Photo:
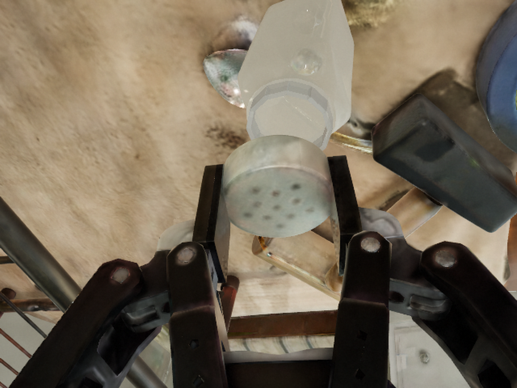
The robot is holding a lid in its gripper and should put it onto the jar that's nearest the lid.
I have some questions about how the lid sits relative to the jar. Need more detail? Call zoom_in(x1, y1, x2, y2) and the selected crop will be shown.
zoom_in(140, 20, 360, 240)
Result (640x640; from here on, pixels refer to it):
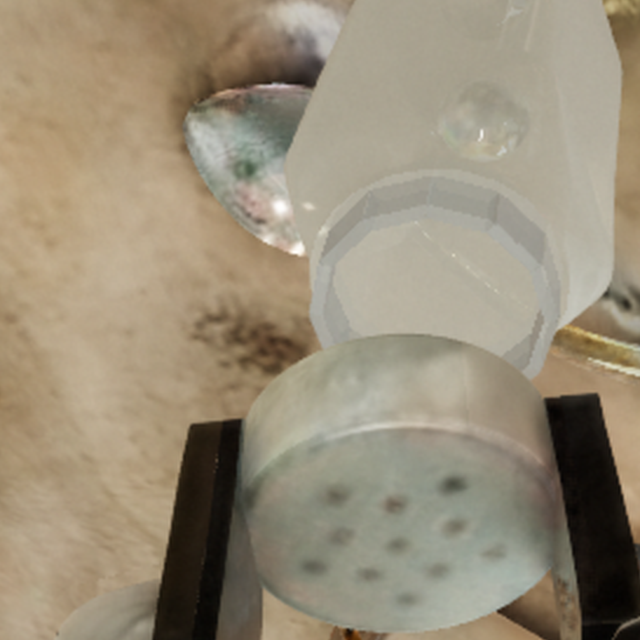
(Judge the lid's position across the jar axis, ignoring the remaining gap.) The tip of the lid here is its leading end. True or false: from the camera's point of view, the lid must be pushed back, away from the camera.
False
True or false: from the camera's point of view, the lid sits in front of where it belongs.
False
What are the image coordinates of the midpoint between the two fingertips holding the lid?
[398, 461]
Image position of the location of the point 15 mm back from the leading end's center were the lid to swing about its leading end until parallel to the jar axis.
[379, 527]
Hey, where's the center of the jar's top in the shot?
[431, 318]
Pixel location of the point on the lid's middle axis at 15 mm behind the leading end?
[399, 535]
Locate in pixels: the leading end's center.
[396, 448]
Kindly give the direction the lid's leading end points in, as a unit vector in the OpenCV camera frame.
[0.00, -0.74, 0.68]
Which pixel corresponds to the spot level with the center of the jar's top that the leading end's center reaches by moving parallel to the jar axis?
[418, 342]
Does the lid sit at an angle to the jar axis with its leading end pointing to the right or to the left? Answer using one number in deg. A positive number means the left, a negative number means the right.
10
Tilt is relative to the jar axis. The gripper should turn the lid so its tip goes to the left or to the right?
So the tip goes to the right.
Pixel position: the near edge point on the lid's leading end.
[422, 326]
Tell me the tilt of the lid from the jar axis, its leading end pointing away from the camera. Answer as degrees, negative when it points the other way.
-4
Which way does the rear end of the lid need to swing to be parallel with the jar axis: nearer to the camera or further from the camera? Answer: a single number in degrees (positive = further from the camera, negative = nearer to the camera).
-4
